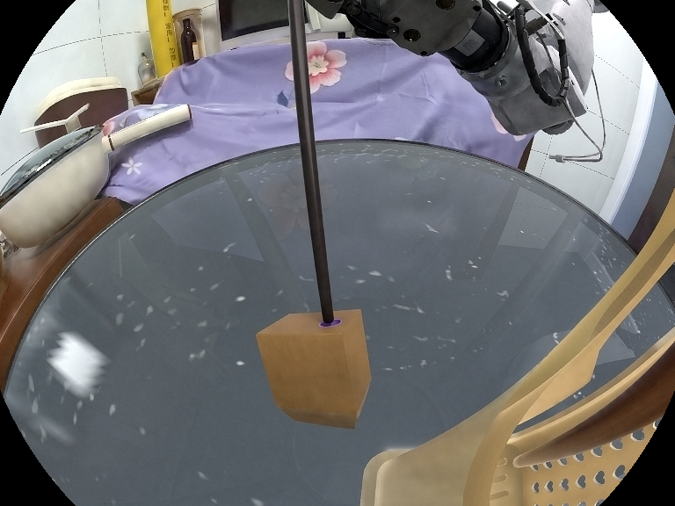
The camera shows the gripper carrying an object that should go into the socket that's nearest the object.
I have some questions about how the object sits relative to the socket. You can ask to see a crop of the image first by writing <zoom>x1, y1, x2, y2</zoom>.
<zoom>270, 230, 380, 340</zoom>
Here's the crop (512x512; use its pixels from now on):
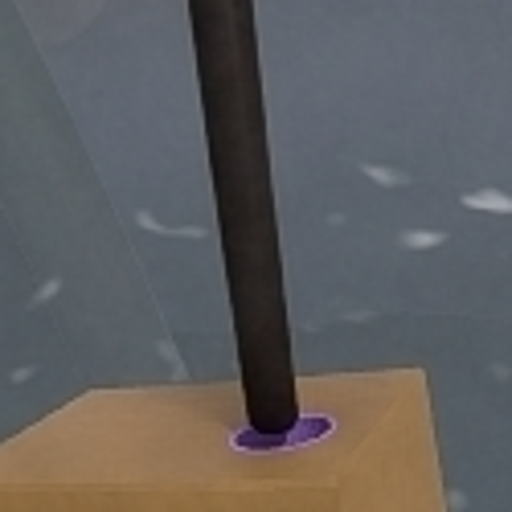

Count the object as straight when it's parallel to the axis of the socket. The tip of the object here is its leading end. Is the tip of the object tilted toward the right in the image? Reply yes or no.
no
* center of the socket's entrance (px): (282, 432)
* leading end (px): (275, 430)
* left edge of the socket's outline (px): (234, 441)
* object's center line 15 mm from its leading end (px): (246, 217)
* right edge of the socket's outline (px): (331, 423)

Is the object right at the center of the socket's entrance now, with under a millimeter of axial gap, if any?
yes
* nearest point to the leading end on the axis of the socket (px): (282, 431)
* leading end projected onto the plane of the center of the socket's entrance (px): (275, 431)
